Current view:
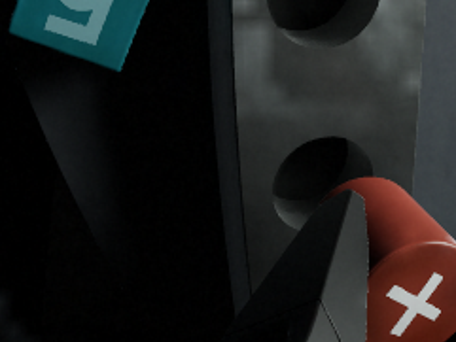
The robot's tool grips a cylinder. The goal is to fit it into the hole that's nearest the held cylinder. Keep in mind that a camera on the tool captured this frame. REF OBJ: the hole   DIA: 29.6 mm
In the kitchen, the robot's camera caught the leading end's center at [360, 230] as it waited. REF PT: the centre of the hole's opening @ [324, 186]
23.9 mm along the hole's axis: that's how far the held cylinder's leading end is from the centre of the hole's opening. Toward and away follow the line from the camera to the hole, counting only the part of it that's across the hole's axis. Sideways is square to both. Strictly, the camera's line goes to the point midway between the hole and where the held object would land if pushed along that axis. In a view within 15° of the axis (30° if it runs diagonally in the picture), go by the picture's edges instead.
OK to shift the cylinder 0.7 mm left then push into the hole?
No. Swing the cylinder's back end 4° away from the camera, pivoting on its leading end. Then make that move, and slide it straight in.
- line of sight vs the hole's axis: 35°
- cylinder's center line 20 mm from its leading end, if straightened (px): [397, 277]
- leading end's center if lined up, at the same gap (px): [358, 231]
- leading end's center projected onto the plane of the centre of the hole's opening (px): [326, 185]
